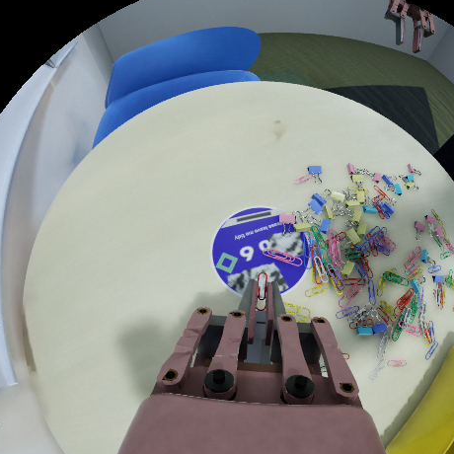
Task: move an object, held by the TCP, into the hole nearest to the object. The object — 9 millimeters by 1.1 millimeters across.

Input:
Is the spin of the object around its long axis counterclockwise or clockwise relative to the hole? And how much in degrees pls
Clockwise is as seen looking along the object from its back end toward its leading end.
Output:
Unclear from this view: somewhere between 4.0 degrees clockwise and 38.0 degrees counterclockwise. A closer look or another angle would help.

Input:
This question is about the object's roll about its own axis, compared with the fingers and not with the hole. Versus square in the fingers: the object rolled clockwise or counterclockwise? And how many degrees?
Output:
Hard to tell from this view: probably between 17.0 degrees clockwise and 25.0 degrees counterclockwise. A closer look or another angle would help.

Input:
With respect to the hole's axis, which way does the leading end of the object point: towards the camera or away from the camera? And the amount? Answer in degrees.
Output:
0.1 degrees away

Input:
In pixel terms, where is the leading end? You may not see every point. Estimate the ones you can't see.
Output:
(260, 310)

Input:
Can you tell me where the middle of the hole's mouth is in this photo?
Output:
(262, 322)

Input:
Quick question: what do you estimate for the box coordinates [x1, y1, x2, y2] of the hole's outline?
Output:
[256, 321, 268, 324]

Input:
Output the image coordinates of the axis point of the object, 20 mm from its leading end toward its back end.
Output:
(262, 288)

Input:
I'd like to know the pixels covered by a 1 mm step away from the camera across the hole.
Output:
0.6

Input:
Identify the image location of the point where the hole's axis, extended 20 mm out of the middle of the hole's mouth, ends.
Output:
(264, 301)

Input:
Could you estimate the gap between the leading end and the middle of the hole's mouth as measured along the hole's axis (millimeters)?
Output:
10

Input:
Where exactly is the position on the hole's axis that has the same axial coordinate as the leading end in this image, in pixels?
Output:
(263, 312)

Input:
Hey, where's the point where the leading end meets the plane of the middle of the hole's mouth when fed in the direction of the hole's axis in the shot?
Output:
(259, 321)
